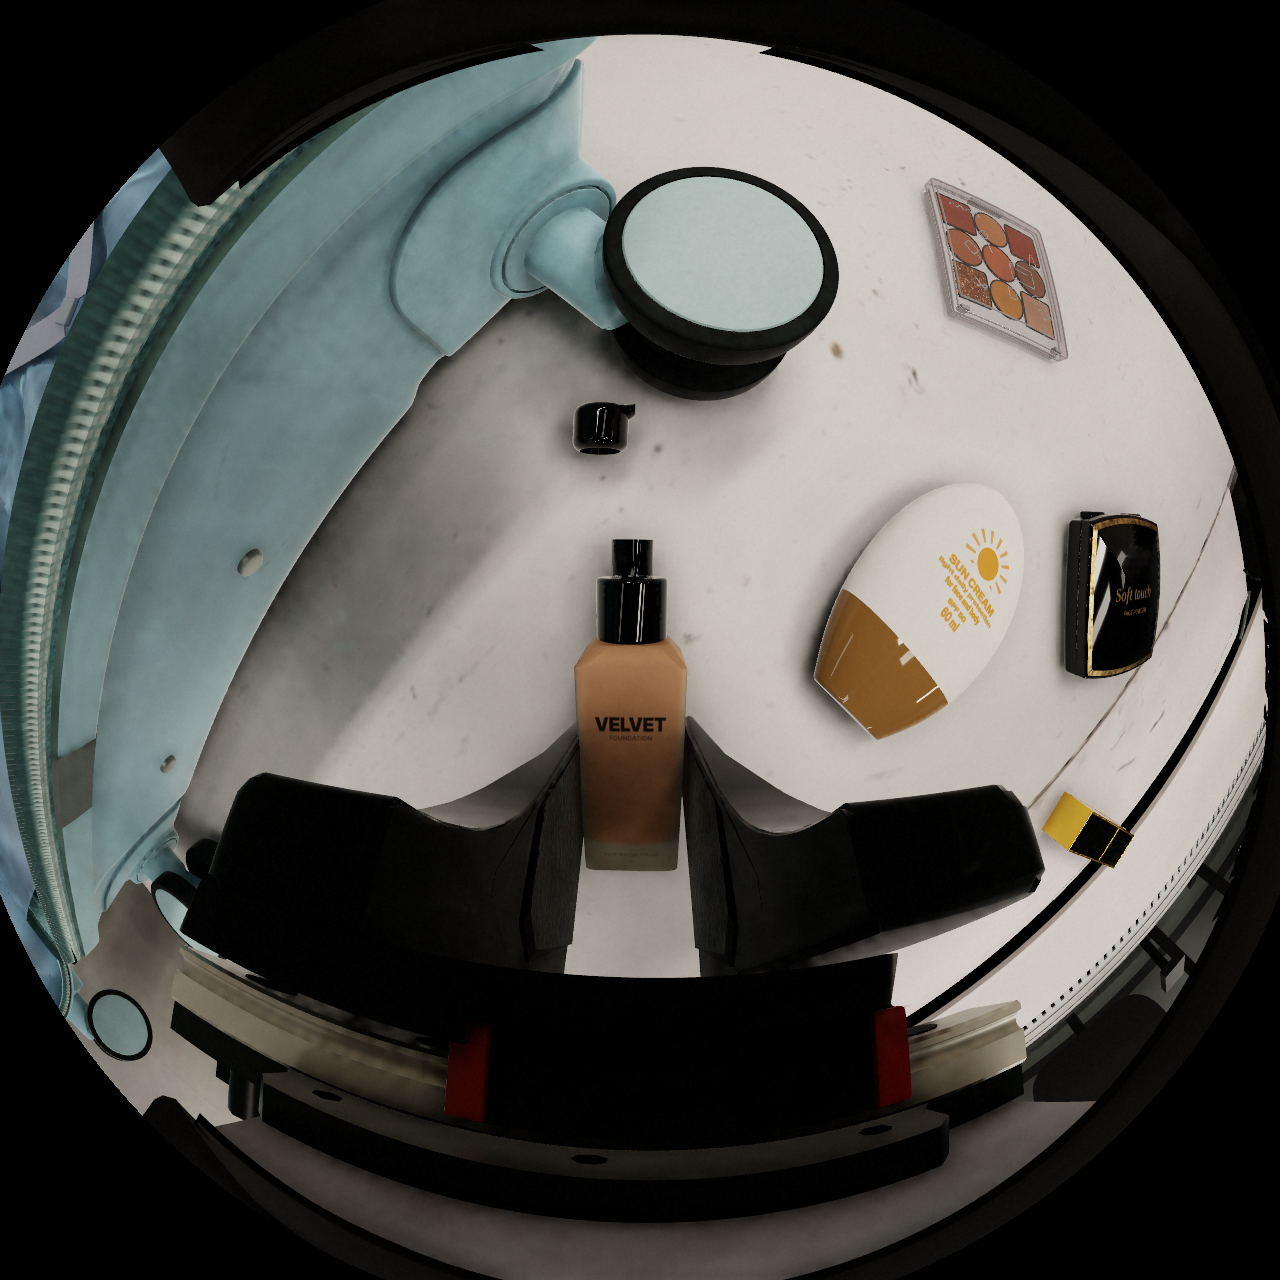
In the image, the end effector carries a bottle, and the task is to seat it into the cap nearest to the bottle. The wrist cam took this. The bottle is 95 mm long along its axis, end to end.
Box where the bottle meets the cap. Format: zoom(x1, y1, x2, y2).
zoom(490, 430, 780, 720)
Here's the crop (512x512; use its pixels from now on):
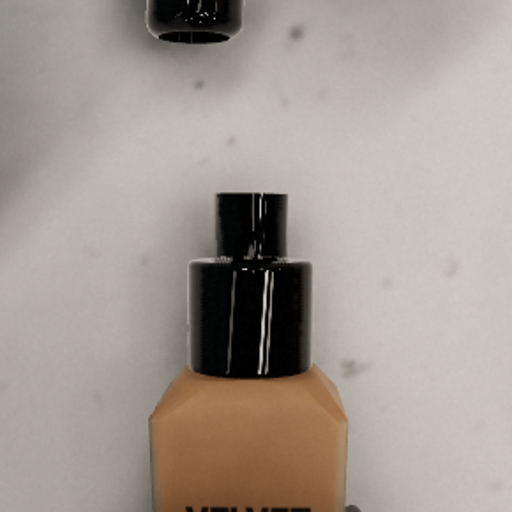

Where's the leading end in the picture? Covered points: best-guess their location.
(251, 193)

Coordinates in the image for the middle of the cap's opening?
(194, 37)

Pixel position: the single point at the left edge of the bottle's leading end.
(213, 193)

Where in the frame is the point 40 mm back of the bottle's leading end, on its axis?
(251, 450)

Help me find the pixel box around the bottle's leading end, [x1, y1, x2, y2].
[213, 192, 288, 194]

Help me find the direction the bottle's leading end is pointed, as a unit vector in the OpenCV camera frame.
[0.00, -0.98, -0.19]

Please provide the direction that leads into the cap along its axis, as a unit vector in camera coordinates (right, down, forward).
[0.03, -0.98, -0.21]

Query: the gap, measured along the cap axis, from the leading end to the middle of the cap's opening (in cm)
2.42 cm

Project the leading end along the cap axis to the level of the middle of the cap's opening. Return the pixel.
(255, 36)

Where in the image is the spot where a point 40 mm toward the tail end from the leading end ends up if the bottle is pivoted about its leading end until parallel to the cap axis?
(245, 448)

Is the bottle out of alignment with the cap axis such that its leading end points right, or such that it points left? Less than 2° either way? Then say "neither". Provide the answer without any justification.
neither

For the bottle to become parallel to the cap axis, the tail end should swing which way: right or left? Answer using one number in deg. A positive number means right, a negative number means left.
-1

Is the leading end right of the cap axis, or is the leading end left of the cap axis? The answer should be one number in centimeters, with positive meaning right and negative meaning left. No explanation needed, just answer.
0.93

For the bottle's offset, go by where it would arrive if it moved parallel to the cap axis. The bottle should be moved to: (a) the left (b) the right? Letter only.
a

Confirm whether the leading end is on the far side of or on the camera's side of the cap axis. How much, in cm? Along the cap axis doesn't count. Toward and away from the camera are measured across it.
camera's side, 0.21 cm

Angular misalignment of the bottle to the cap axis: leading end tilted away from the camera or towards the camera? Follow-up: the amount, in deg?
away, 2°
